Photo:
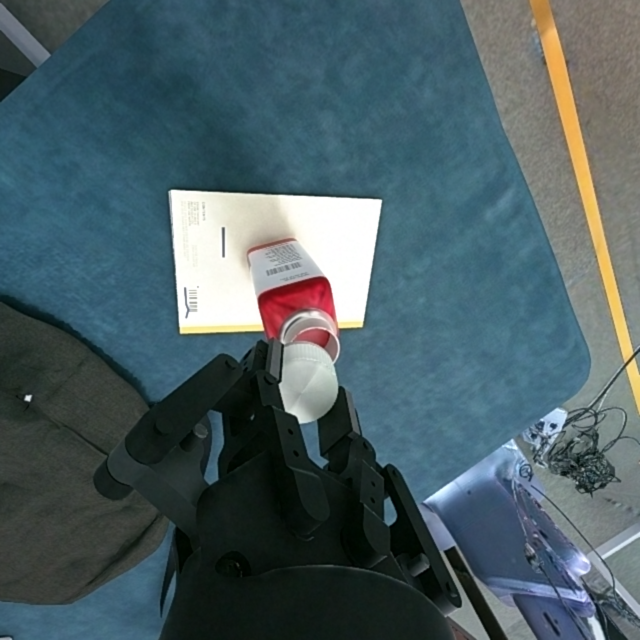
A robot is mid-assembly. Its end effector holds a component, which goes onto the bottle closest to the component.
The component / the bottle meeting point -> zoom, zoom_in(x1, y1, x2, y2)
zoom_in(200, 260, 380, 440)
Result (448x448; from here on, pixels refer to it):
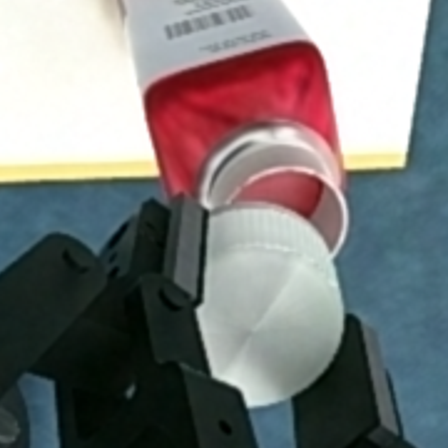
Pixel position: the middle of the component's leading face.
(245, 283)
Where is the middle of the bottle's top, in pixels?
(283, 228)
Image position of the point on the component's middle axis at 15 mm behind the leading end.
(251, 317)
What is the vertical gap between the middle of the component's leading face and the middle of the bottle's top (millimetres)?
24.6 mm
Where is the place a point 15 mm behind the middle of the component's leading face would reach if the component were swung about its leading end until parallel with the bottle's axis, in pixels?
(258, 320)
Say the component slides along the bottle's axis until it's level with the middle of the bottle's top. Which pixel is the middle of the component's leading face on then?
(228, 230)
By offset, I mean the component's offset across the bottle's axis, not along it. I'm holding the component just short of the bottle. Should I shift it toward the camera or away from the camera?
I should shift it away from the camera.
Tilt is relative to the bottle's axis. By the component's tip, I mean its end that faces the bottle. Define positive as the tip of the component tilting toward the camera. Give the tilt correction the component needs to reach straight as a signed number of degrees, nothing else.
5
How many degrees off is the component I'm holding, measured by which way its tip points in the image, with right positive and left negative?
4°
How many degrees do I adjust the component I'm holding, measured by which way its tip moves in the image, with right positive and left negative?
-4°
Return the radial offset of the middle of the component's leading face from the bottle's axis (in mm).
14.2 mm
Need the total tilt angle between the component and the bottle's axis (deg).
7°
